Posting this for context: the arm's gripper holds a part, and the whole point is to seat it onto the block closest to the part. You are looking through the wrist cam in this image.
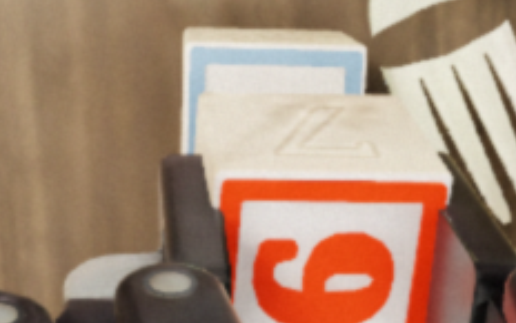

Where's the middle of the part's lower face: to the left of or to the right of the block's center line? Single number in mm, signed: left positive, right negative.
-1.3
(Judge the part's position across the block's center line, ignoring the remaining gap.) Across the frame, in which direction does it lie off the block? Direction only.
right
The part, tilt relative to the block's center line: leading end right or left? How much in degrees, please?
left, 3°
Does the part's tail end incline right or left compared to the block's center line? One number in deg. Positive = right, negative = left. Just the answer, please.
3
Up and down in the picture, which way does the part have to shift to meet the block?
Up
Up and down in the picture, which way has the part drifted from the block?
Down
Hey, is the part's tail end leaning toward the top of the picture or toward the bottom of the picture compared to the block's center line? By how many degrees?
down, 13°
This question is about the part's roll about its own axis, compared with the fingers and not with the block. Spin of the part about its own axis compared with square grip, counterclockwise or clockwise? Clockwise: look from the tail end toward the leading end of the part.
clockwise
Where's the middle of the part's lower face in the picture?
[290, 184]
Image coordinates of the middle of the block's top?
[273, 135]
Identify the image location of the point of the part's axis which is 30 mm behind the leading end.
[325, 282]
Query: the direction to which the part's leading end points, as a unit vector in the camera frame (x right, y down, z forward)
[-0.03, -0.40, 0.92]
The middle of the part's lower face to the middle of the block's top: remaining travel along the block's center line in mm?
Unclear when looking along the axis: roughly 0 to 21 mm. A side view would help.
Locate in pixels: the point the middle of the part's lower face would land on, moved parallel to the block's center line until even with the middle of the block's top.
[280, 164]
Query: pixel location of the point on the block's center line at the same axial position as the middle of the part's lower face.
[283, 152]
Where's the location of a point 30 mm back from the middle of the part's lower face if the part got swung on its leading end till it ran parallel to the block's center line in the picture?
[314, 233]
